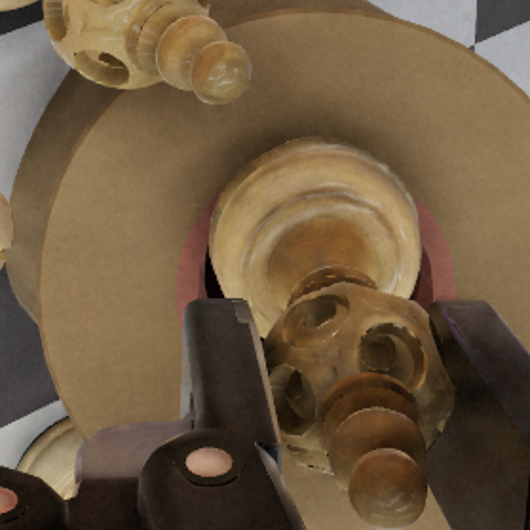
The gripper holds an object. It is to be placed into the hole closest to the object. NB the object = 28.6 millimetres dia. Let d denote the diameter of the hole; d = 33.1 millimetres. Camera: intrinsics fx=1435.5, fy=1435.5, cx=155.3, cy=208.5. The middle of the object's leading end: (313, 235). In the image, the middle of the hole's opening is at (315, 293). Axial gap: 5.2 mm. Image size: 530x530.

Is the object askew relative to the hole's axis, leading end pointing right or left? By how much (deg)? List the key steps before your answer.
Leading end at (313, 235)
50 mm back along its center line: (367, 410)
If it were straight, that would be at (324, 299)
The difference has a component of 45.6 px right
At about 9.76 px/mm, that's 45.6 / 9.76 = 4.7 mm
Its tail end leans asin(4.7 / 50) = 5° that way, so its leading end points left
Answer: 5 degrees left

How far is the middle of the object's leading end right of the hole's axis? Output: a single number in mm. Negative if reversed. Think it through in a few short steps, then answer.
Leading end at (313, 235), hole at (315, 293)
Gap along the axis ≈ 5.2 mm
Pushed straight in, it lands at (312, 230)
Its miss has a component of 3.6 px left
Scale that way ≈ 7.15 px/mm
Offset = 3.6 / 7.15 = 0.5 mm
Answer: -0.5

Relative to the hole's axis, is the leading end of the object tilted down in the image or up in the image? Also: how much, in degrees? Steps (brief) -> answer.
Leading end at (313, 235)
50 mm back along its center line: (367, 410)
If it were straight, that would be at (324, 299)
The difference has a component of 113.1 px down in the image
At about 9.51 px/mm, that's 113.1 / 9.51 = 11.9 mm
Its tail end leans asin(11.9 / 50) = 14° that way, so its leading end points up in the image
Answer: 14 degrees up

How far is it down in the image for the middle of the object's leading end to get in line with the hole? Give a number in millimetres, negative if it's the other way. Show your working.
Leading end at (313, 235), hole at (315, 293)
Gap along the axis ≈ 5.2 mm
Pushed straight in, it lands at (312, 230)
Its miss has a component of 62.9 px up in the image
Scale that way ≈ 7.03 px/mm
Offset = 62.9 / 7.03 = 8.9 mm
Answer: +8.9

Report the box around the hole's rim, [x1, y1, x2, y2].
[198, 176, 432, 407]

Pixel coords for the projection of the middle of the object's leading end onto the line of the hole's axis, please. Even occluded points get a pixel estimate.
(316, 299)

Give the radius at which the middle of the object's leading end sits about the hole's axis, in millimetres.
9.0
